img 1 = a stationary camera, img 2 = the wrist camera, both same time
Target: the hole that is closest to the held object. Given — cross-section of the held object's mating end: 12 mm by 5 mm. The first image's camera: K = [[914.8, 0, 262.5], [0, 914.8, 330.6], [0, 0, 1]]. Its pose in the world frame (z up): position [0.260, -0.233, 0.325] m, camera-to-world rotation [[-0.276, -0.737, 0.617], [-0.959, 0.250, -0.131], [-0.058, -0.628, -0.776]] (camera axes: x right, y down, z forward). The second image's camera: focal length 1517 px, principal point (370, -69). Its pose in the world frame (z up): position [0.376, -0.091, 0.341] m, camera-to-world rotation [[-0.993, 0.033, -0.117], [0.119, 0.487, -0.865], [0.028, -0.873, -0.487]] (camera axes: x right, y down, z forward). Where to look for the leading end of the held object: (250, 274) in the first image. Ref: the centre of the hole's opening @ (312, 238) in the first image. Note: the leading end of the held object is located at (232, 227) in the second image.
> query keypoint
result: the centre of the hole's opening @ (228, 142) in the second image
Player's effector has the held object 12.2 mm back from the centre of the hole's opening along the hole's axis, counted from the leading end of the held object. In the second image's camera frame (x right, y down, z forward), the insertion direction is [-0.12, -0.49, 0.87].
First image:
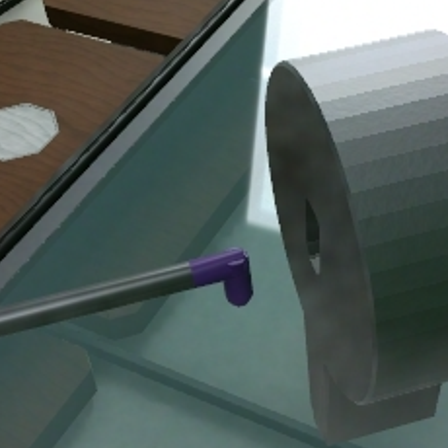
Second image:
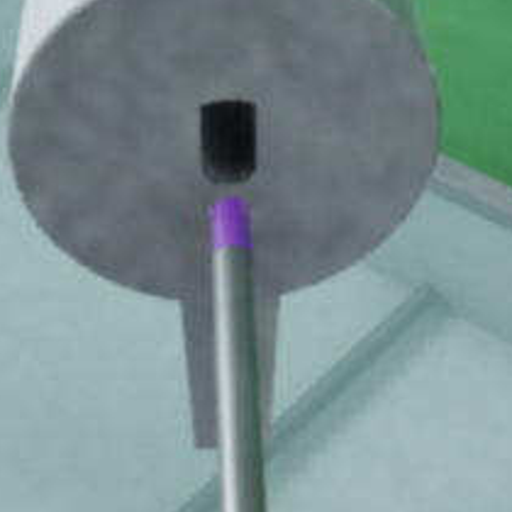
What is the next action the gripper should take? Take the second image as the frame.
Turn the held object 5.3° clockwise, as seen from its rear end. Shift the held object 5.4 mm nearer to the camera. Then slide it straight in.
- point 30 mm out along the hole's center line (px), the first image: (150, 278)
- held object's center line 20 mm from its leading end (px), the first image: (143, 301)
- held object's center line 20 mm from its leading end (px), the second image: (237, 331)
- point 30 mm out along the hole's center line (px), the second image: (237, 286)
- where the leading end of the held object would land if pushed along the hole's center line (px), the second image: (229, 172)
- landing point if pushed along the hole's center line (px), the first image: (313, 259)
